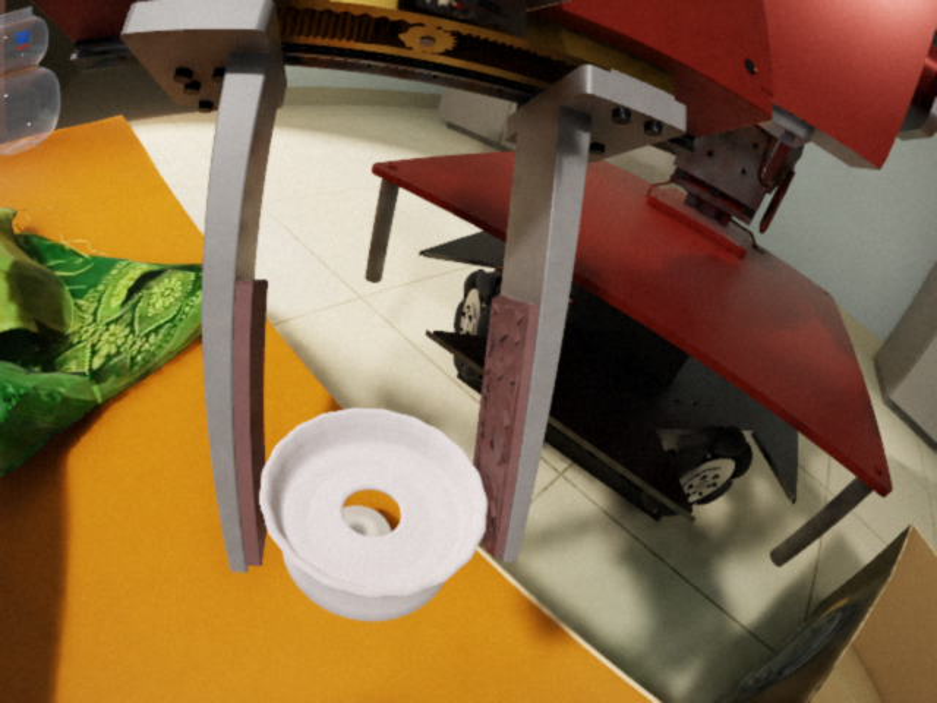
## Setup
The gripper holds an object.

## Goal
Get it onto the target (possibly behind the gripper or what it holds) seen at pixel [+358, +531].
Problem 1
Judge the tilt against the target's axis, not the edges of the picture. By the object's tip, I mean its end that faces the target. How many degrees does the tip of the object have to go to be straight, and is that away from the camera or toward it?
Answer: 3°, away from the camera
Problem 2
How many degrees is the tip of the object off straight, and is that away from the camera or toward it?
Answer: 3°, toward the camera
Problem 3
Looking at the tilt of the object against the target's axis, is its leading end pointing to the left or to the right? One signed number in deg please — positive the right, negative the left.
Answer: +1
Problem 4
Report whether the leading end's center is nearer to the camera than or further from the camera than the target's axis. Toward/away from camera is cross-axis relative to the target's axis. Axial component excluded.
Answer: Nearer
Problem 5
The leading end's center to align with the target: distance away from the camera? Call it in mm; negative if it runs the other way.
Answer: +3
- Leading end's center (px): (367, 541)
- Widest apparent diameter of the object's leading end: 171 px
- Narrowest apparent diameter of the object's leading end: 145 px
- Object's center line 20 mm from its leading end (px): (374, 496)
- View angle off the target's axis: 27°
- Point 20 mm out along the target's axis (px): (365, 490)
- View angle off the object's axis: 29°
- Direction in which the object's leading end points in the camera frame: [-0.24, 0.79, 0.57]
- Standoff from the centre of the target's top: 1 mm
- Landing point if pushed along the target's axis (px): (367, 544)
